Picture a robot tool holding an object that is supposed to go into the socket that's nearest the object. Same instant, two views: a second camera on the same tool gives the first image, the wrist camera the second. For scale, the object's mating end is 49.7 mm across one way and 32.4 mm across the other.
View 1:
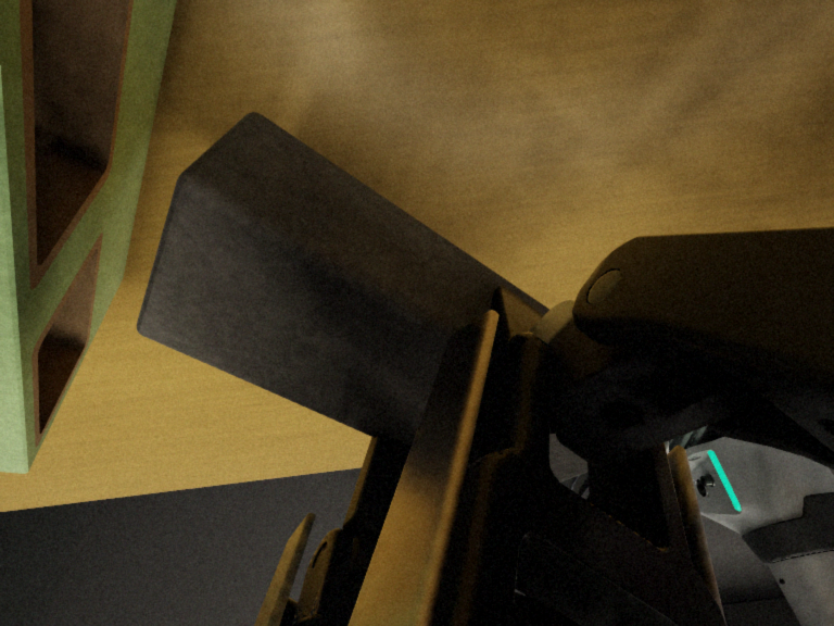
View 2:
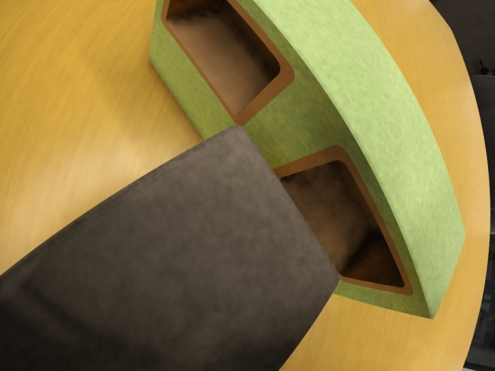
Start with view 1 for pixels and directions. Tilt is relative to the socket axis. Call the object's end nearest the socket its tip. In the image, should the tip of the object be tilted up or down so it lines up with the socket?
down
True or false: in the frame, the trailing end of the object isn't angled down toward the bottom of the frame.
False
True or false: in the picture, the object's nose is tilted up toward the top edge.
True
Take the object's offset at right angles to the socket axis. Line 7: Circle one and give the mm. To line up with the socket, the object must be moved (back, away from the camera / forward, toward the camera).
Forward, toward the camera, 17 mm
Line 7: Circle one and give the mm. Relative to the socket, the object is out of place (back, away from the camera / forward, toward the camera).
Back, away from the camera, 17 mm
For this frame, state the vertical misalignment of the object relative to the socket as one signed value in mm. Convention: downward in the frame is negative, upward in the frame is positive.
-14 mm
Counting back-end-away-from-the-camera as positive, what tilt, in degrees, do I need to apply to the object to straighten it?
9 degrees
